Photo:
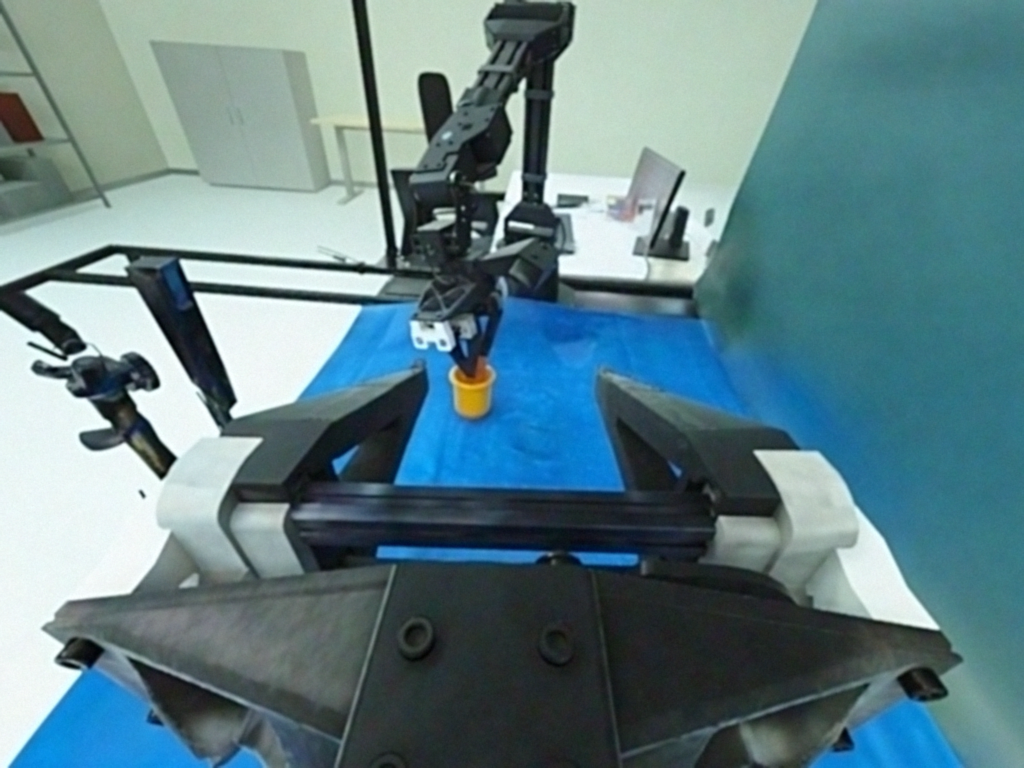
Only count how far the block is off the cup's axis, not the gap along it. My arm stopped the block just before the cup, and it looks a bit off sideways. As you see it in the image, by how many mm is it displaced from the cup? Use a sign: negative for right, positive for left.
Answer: -3 mm
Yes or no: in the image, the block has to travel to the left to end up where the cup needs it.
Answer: Yes
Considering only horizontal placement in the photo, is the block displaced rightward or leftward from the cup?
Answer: It's displaced rightward.
